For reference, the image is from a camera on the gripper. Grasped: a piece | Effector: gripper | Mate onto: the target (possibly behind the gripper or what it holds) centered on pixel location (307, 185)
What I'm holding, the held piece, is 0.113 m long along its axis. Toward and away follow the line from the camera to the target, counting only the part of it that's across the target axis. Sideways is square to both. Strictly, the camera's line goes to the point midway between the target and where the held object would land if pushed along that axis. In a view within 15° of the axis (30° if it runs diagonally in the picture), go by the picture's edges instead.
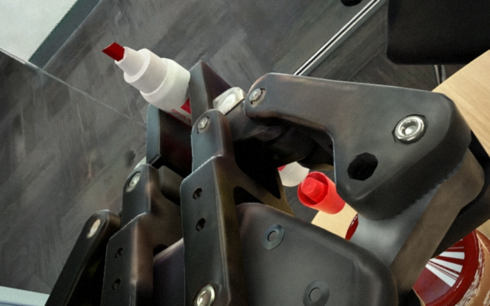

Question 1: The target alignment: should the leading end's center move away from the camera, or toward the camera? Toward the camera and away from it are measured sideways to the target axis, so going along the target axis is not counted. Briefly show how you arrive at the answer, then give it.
Leading end at (293, 169), target at (307, 185)
Gap along the axis ≈ 14.3 mm
Pushed straight on, it lands at (308, 179)
Its miss has a component of 2.5 px away from the camera
Scale that way ≈ 1.6 px/mm
Offset = 2.5 / 1.6 = 1.6 mm
Final answer: Toward
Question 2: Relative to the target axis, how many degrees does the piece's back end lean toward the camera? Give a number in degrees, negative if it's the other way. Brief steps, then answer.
Leading end at (293, 169)
50 mm back along its center line: (230, 127)
If it were straight, that would be at (228, 127)
The difference has a component of 1.2 px toward the camera
At about 1.62 px/mm, that's 1.2 / 1.62 = 0.7 mm
Its back end leans asin(0.7 / 50) = 1° that way, so its leading end points away from the camera
Final answer: 1
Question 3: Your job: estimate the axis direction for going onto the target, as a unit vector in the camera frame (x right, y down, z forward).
[0.61, 0.37, 0.70]
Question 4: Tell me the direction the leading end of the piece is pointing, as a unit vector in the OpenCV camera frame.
[0.60, 0.37, 0.71]
